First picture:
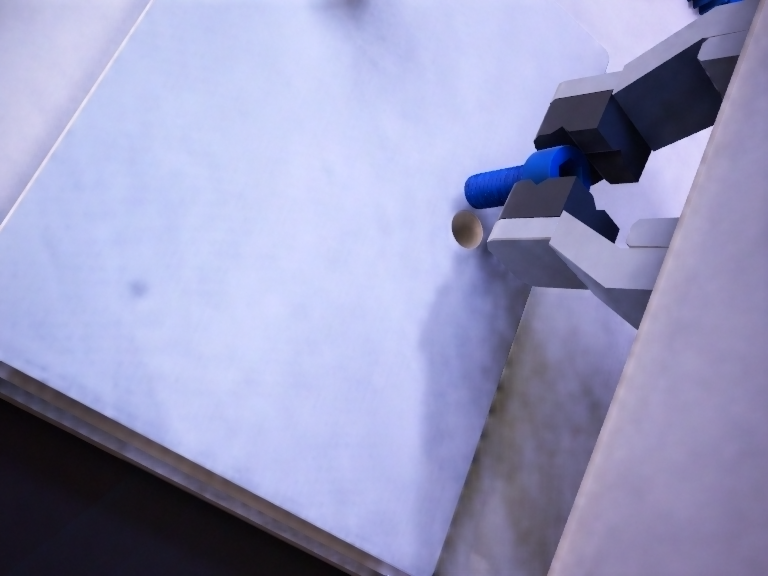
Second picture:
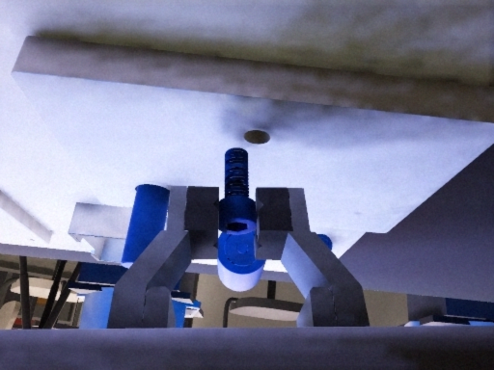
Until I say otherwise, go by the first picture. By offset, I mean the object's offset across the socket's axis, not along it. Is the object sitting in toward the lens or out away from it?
out
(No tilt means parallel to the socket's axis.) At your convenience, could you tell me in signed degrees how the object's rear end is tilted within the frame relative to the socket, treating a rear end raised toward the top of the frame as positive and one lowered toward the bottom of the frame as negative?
-8.9°
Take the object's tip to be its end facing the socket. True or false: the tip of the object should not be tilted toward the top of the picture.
True
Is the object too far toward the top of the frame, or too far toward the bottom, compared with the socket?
Too far toward the top
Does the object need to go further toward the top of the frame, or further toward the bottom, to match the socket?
Further toward the bottom
